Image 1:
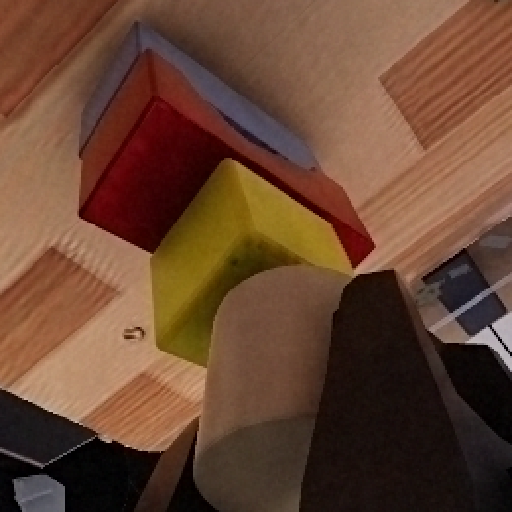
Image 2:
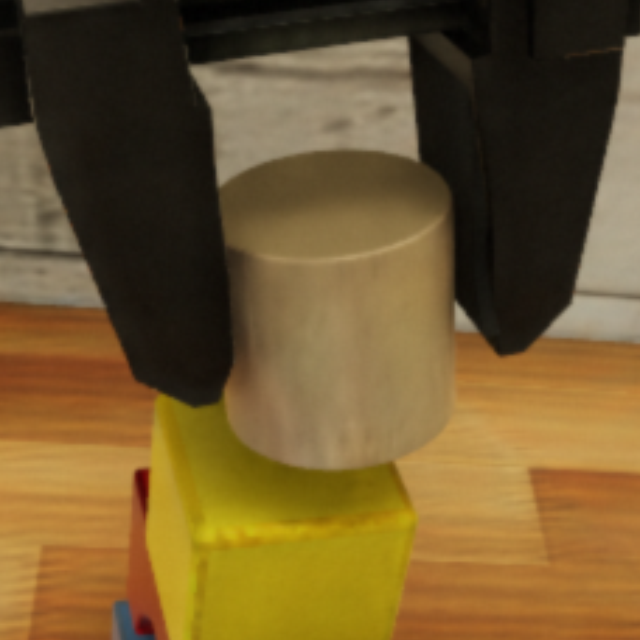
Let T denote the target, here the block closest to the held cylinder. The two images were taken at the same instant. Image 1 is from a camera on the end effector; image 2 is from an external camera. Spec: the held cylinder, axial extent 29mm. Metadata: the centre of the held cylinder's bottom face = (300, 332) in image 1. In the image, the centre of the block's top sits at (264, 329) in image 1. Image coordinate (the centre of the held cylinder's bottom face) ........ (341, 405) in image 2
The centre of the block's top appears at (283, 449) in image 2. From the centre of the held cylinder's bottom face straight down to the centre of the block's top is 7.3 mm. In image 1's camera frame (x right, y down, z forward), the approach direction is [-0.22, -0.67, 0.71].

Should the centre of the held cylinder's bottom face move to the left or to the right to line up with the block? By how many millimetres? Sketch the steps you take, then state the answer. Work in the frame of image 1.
Leading end at (300, 332), block at (264, 329)
Gap along the axis ≈ 7.3 mm
Pushed straight on, it lands at (291, 305)
Its miss has a component of 32.2 px to the right
Scale that way ≈ 5.6 px/mm
Offset = 32.2 / 5.6 = 5.8 mm
Answer: Left, 5.8 mm
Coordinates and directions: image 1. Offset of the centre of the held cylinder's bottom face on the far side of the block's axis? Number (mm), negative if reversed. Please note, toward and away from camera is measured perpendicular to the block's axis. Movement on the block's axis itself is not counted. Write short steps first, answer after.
Image 1: leading end at (300, 332), block at (264, 329)
Image 2: leading end at (341, 405), block at (283, 449)
Let g be the gap along the axis, d the offset away from image 1's camera, and s the offset to the right in image 1
s ≈ 5.7 mm
In image 1 it looks 2.1 mm out along the axis: 0.69 g + 0.72 d - 0.03 s = 2.1
In image 2 it looks 6.5 mm out along the axis: 0.74 g - 0.63 d - 0.23 s = 6.5
Solving: g = 7.3 mm, d = -3.8 mm
Answer: -3.8
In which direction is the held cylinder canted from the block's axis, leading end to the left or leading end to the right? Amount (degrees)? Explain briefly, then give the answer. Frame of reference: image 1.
Leading end at (300, 332)
20 mm back along its center line: (302, 429)
If it were straight, that would be at (331, 426)
The difference has a component of 29.1 px to the left
At about 7.0 px/mm, that's 29.1 / 7.0 = 4.2 mm
Its tail end leans asin(4.2 / 20) = 12° that way, so its leading end points to the right
Answer: Right, 12 degrees
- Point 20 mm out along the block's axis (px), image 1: (288, 414)
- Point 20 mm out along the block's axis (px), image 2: (299, 327)
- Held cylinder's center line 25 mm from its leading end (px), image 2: (330, 229)
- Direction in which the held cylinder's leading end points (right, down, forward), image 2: [0.03, 0.83, 0.55]
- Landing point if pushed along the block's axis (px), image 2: (334, 447)
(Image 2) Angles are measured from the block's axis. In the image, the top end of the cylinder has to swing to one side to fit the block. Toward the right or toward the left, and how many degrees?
Toward the right, 11°
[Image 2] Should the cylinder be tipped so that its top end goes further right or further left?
right
